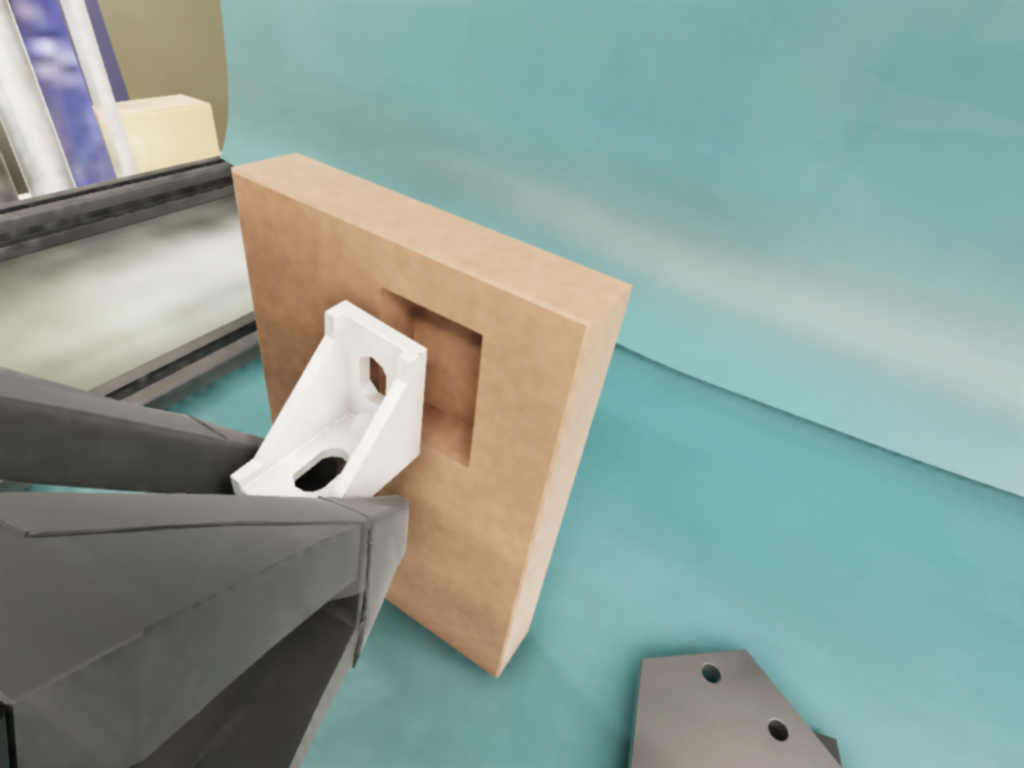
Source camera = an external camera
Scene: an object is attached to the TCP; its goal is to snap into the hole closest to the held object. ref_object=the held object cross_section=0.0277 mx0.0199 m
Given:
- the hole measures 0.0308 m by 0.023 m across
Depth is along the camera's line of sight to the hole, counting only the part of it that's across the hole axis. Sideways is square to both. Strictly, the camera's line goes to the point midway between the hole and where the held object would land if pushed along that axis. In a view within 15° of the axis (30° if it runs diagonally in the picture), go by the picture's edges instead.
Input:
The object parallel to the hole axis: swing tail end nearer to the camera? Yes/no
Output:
yes
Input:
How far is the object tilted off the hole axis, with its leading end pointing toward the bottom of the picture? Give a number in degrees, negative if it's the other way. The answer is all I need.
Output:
-2
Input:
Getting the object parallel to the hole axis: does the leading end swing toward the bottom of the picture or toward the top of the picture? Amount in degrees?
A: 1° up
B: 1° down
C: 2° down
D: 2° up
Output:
C
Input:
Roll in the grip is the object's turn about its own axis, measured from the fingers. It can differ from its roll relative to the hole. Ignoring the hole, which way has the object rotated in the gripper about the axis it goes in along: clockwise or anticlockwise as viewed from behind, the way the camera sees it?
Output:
clockwise
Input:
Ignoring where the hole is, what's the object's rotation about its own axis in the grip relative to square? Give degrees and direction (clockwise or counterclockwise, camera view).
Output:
13° clockwise
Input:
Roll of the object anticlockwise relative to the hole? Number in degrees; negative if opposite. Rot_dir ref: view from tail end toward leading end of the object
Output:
-5
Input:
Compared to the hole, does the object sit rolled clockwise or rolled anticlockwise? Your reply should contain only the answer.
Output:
clockwise
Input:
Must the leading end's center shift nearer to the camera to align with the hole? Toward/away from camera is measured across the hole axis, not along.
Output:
yes
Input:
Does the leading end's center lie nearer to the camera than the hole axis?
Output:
no
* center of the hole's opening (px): (425, 381)
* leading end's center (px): (383, 381)
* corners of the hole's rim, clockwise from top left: (378, 285), (486, 336), (468, 468), (378, 416)
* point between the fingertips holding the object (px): (355, 495)
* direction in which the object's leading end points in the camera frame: [0.53, -0.51, 0.68]
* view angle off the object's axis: 57°
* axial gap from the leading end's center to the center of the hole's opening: 3 mm
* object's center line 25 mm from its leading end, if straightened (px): (273, 455)
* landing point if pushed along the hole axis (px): (394, 373)
